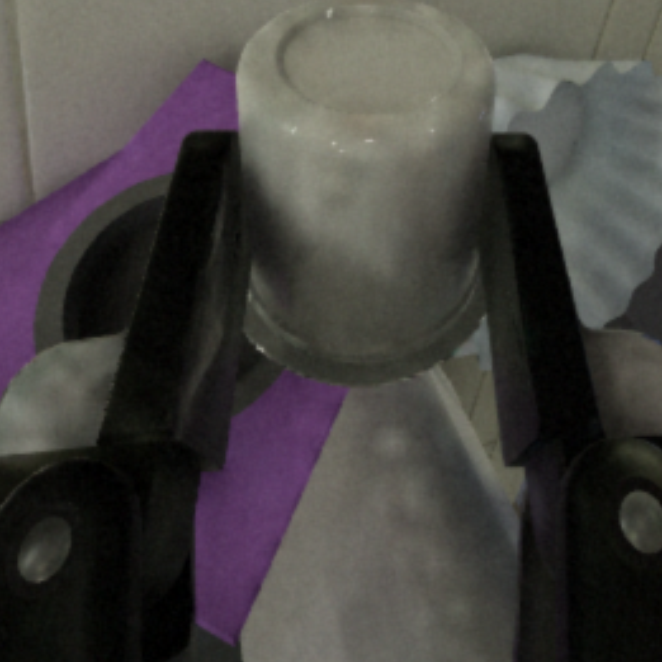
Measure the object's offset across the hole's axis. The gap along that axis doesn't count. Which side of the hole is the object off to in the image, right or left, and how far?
Right, 37 mm
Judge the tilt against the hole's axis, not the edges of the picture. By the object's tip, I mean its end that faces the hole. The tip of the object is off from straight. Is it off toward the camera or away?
toward
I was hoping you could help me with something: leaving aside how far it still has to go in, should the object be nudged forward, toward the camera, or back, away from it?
back
